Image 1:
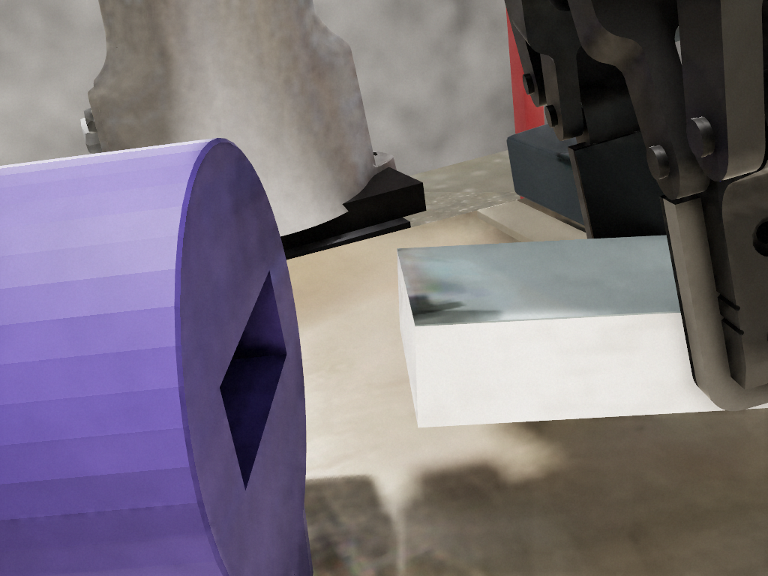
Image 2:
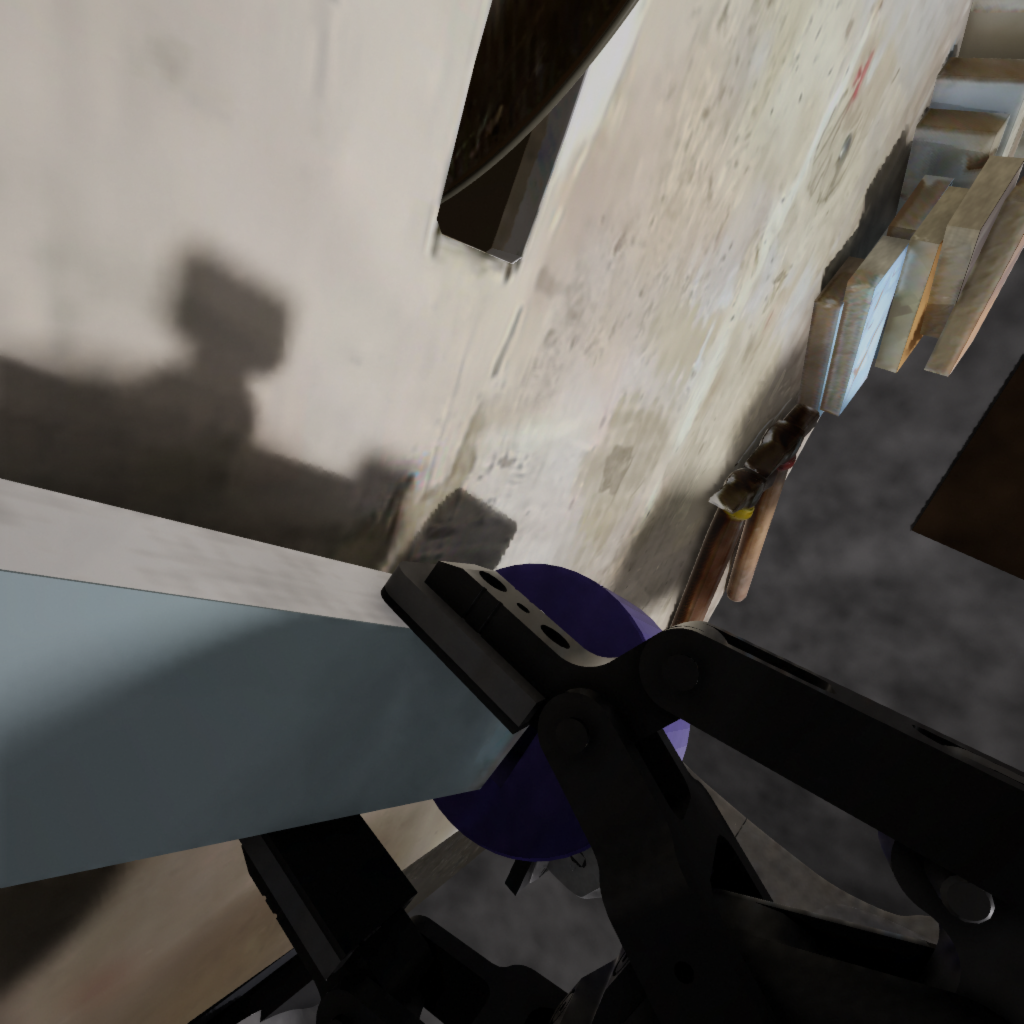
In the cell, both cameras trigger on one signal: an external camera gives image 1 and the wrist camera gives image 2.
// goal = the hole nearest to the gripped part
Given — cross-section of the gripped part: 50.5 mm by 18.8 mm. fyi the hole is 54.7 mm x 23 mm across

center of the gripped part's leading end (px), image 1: (406, 326)
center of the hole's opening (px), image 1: (258, 368)
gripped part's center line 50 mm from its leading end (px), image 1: (656, 313)
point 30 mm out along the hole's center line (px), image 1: (396, 353)
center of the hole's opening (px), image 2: (520, 700)
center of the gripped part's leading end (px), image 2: (511, 698)
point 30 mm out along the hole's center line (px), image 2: (477, 699)
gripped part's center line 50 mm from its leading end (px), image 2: (382, 698)
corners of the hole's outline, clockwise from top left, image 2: (539, 616), (588, 655), (500, 788), (456, 742)
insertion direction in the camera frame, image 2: [0.45, 0.30, 0.84]
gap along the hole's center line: 3.34 cm
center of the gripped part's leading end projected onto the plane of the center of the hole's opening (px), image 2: (555, 699)
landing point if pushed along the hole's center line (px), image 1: (241, 343)

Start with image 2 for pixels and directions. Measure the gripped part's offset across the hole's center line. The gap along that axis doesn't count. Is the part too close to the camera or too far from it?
Too close

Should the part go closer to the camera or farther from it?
Farther

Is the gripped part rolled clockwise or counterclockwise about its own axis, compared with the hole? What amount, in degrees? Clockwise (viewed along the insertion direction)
clockwise, 6.3 degrees

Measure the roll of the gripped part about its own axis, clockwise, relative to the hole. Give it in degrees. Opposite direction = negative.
+6.3

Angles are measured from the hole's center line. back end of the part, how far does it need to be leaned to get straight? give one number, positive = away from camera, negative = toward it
-7.7°

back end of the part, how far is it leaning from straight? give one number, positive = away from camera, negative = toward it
+7.7°

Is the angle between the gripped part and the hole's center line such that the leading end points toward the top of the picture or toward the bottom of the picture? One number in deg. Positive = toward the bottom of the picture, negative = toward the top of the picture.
-0.5

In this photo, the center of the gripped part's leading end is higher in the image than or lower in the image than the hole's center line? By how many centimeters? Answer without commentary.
higher, 0.04 cm

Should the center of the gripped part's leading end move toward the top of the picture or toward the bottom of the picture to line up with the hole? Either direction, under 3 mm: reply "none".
none

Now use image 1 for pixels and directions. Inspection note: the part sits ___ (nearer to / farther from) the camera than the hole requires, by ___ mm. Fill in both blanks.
Nearer to, 12.0 mm

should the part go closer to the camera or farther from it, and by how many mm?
farther from the camera, 12.0 mm
